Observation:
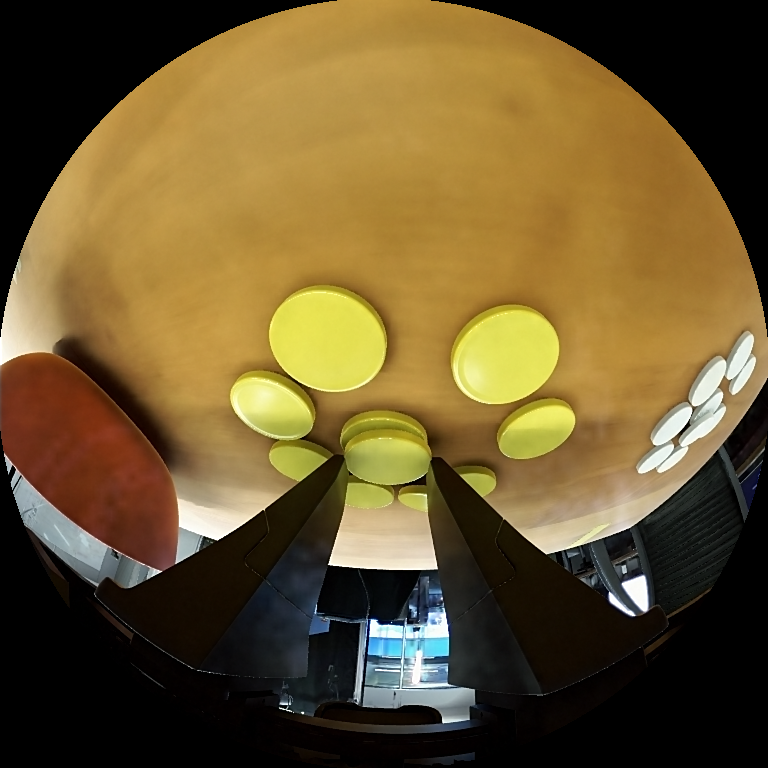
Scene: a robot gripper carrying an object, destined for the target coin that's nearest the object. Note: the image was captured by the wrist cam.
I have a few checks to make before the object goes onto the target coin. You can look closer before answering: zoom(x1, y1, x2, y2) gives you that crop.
zoom(310, 370, 480, 540)
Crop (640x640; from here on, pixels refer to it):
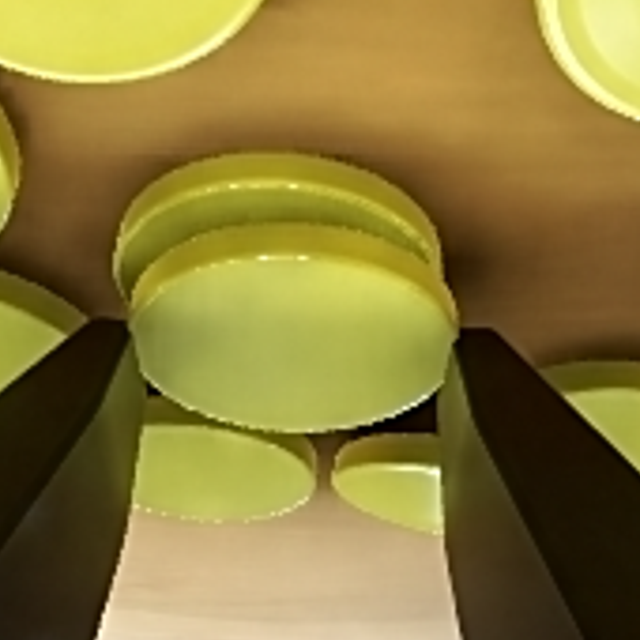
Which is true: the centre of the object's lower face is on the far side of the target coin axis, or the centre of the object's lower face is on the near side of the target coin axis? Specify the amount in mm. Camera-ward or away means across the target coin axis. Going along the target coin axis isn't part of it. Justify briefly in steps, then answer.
Leading end at x=293, y=321, target coin at x=275, y=292
Gap along the axis ≈ 1.1 mm
Pushed straight on, it lands at x=294, y=311
Its miss has a component of 17.8 px to the far side
Scale that way ≈ 6.45 px/mm
Offset = 17.8 / 6.45 = 2.8 mm
So: Far side, 2.8 mm
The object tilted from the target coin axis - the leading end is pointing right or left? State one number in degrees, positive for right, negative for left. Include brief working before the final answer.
Leading end at x=293, y=321
10 mm back along its center line: x=288, y=421
If it were straight, that would be at x=286, y=422
The difference has a component of 1.9 px right
At about 12.31 px/mm, that's 1.9 / 12.31 = 0.2 mm
Its back end leans asin(0.2 / 10) = 1° that way, so its leading end points left
So: -1
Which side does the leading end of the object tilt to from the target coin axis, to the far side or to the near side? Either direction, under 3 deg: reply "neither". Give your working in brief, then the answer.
Leading end at x=293, y=321
10 mm back along its center line: x=288, y=421
If it were straight, that would be at x=286, y=422
The difference has a component of 0.6 px to the near side
At about 5.58 px/mm, that's 0.6 / 5.58 = 0.1 mm
Its back end leans asin(0.1 / 10) = 1° that way, so its leading end points to the far side
So: neither
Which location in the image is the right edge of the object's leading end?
x=454, y=328
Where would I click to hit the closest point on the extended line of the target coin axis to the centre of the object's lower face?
x=275, y=302
